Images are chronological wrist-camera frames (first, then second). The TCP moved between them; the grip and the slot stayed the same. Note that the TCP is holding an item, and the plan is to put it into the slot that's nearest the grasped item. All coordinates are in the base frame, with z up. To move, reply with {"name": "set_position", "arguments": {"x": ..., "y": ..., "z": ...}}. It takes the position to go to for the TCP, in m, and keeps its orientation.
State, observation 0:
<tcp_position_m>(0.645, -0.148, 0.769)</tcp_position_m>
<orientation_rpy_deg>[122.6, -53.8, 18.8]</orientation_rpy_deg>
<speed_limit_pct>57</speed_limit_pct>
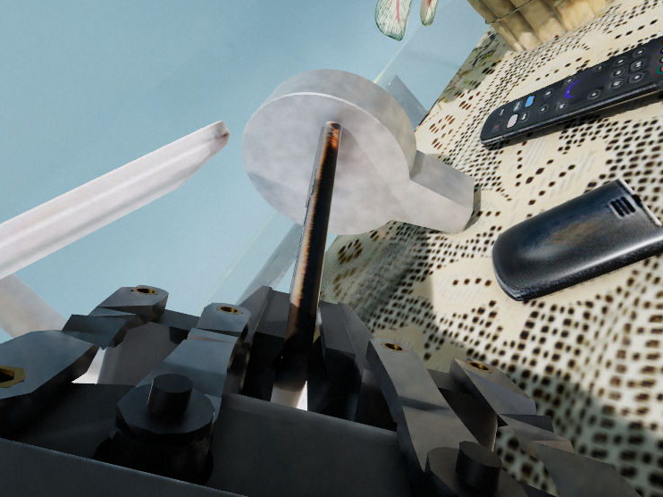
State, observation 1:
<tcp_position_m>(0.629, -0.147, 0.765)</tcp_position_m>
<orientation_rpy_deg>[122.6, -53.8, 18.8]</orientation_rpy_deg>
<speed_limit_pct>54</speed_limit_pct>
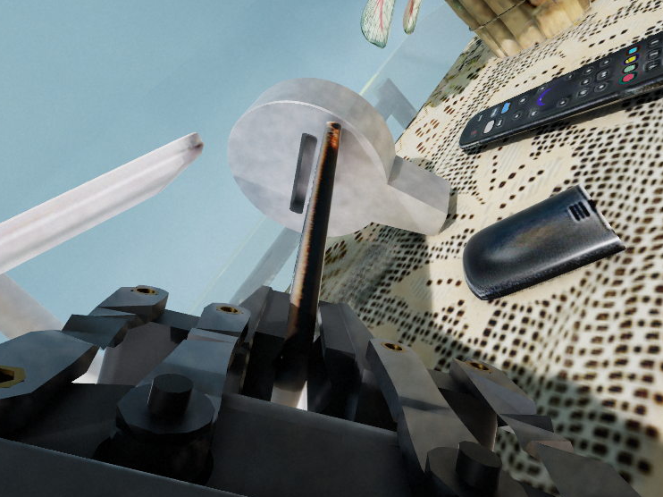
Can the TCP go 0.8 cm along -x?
{"name": "set_position", "arguments": {"x": 0.621, "y": -0.147, "z": 0.765}}
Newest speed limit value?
54%
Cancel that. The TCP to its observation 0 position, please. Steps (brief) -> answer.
Now at (0.629, -0.147, 0.765)
Move by (0.016, -0.001, 0.004)
x: 0.629 + 0.016 = 0.645
y: -0.147 - 0.001 = -0.148
z: 0.765 + 0.004 = 0.769
=> {"name": "set_position", "arguments": {"x": 0.645, "y": -0.148, "z": 0.769}}
